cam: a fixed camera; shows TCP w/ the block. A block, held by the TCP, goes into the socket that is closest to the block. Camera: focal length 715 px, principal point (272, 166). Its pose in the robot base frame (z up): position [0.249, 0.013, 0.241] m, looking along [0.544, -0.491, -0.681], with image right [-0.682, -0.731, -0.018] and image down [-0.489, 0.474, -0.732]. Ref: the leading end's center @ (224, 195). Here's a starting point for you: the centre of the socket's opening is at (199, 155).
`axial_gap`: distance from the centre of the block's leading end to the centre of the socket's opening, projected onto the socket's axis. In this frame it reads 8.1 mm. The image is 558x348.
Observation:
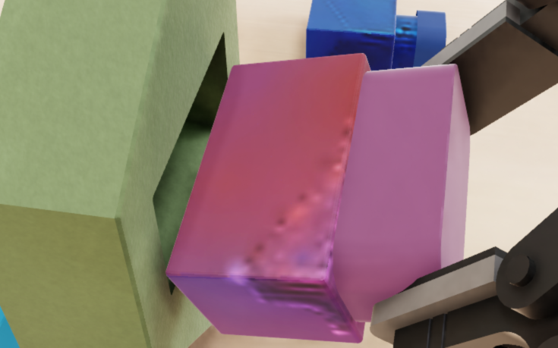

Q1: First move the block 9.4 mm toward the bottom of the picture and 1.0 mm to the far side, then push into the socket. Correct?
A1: Not yet. That move goes the wrong way. Swing the block's rear end 7.7 degrees toward the bottom of the picture and 14.7 degrees to the far side, pivoting on its leading end. Turn it 11.7 degrees clockwise, as seen from its rear end. Move the block 9.4 mm toward the top of the picture and 1.0 mm to the far side. Then push it straight in.
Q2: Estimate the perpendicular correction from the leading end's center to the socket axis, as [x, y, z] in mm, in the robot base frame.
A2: [4.4, -5.9, 6.0]
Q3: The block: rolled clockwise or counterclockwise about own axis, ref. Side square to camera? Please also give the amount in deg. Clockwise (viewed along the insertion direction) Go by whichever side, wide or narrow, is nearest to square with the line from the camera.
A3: Clockwise, 34.3 degrees
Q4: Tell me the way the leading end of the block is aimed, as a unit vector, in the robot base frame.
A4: [0.82, 0.50, -0.27]
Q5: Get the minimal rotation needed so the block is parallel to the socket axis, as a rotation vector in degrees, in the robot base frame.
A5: [9, -13, 5]
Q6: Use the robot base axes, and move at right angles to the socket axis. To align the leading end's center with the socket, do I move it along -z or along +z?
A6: +z
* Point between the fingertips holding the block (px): (428, 207)
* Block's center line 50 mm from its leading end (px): (422, 191)
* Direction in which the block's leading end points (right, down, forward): [-0.92, 0.04, 0.38]
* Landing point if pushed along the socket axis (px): (193, 191)
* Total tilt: 16.5 degrees
